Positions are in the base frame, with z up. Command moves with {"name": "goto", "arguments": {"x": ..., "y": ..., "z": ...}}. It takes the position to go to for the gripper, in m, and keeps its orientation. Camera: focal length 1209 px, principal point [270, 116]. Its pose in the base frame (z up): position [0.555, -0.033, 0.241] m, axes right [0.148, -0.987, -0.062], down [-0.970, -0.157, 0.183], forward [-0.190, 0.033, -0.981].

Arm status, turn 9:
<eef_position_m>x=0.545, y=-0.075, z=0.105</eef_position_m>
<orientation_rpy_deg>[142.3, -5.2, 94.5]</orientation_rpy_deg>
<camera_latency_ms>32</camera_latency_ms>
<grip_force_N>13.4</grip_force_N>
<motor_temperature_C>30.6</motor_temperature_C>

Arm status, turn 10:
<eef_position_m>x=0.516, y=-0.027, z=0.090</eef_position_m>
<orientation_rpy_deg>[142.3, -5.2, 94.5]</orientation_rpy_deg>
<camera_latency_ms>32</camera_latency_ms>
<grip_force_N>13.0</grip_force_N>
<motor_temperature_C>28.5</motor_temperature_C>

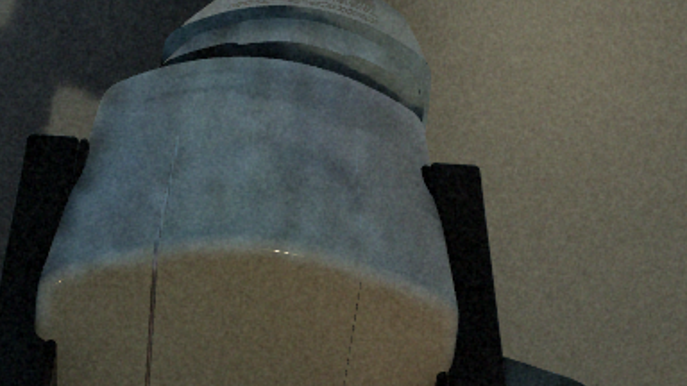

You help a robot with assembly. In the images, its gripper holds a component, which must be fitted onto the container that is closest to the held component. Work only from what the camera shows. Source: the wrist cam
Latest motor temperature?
28.5 C

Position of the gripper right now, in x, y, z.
x=0.516, y=-0.027, z=0.090

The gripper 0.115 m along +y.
{"name": "goto", "arguments": {"x": 0.516, "y": 0.088, "z": 0.090}}

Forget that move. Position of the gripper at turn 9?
x=0.545, y=-0.075, z=0.105
